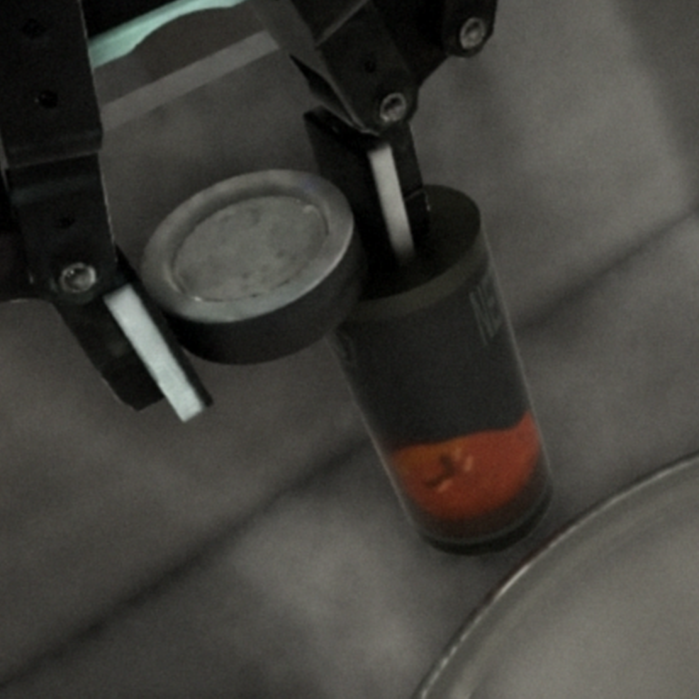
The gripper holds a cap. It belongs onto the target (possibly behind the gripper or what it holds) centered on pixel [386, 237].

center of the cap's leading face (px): [267, 284]
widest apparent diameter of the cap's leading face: 209 px
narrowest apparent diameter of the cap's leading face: 136 px
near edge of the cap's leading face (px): [289, 355]
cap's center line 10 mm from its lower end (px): [251, 248]
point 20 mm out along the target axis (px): [358, 156]
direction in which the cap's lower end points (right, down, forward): [0.17, 0.70, 0.69]
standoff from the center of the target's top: 4.1 mm
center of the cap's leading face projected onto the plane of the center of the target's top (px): [274, 300]
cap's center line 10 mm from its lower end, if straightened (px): [248, 244]
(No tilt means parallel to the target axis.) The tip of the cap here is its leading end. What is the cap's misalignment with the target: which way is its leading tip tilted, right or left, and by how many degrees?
Left, 2 degrees
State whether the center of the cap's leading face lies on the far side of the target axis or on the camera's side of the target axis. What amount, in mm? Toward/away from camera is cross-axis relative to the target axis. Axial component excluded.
5.9 mm to the camera's side
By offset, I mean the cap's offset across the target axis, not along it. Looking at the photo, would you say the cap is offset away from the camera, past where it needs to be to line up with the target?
No
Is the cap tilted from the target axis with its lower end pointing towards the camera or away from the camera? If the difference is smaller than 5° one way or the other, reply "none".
away
